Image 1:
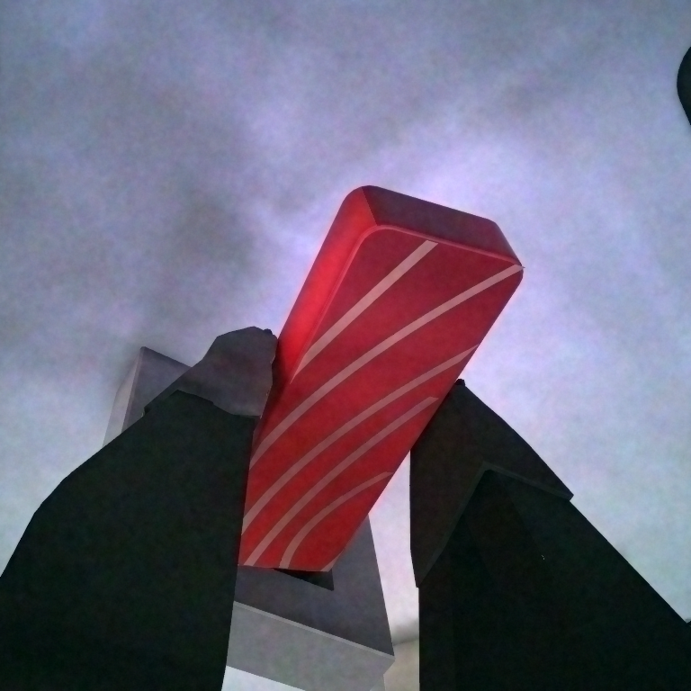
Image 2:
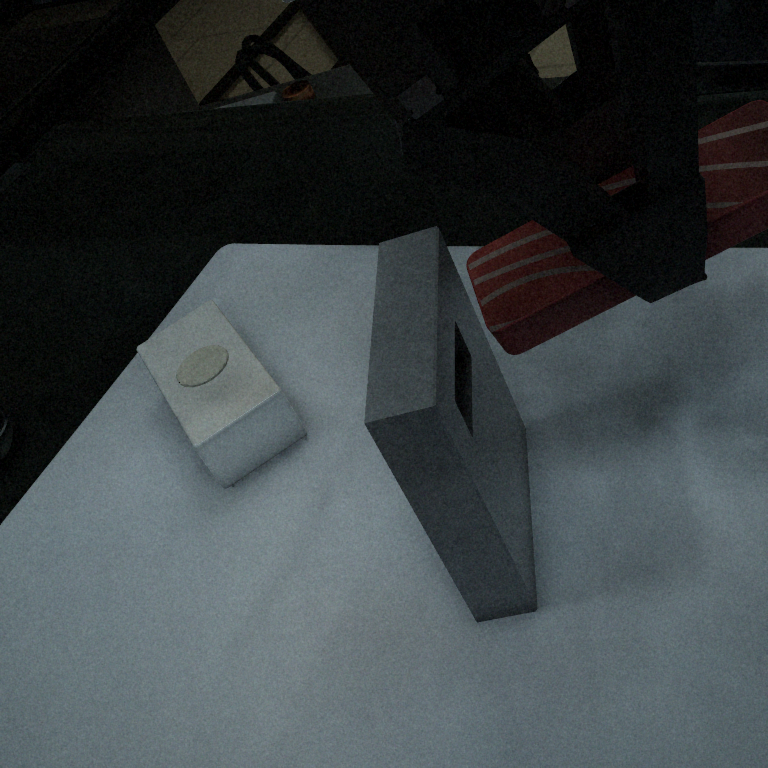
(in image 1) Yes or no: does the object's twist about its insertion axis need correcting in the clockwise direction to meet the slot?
Yes
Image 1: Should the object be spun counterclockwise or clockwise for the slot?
Clockwise
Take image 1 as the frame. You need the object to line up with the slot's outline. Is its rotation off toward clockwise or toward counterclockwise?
It's off toward counterclockwise.
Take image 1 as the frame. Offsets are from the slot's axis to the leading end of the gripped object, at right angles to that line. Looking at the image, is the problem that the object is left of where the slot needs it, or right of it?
It's left of it.
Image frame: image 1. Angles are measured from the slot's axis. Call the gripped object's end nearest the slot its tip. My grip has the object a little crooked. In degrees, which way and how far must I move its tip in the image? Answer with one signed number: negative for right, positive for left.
3.8°
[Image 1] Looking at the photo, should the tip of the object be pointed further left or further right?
It should be pointed further left.
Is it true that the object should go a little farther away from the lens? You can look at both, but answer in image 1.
Yes
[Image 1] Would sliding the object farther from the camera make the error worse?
No
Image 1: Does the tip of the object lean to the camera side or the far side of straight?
It leans to the far side, by 11.9°.
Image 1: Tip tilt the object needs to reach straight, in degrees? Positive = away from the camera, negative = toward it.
-11.9°
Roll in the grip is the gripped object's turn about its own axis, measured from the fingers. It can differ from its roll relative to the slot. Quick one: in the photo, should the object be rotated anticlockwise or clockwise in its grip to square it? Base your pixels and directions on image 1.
It should be rotated clockwise in its grip.
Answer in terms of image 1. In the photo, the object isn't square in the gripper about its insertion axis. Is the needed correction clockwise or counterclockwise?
Clockwise
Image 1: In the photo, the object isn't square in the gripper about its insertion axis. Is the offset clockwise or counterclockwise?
Counterclockwise
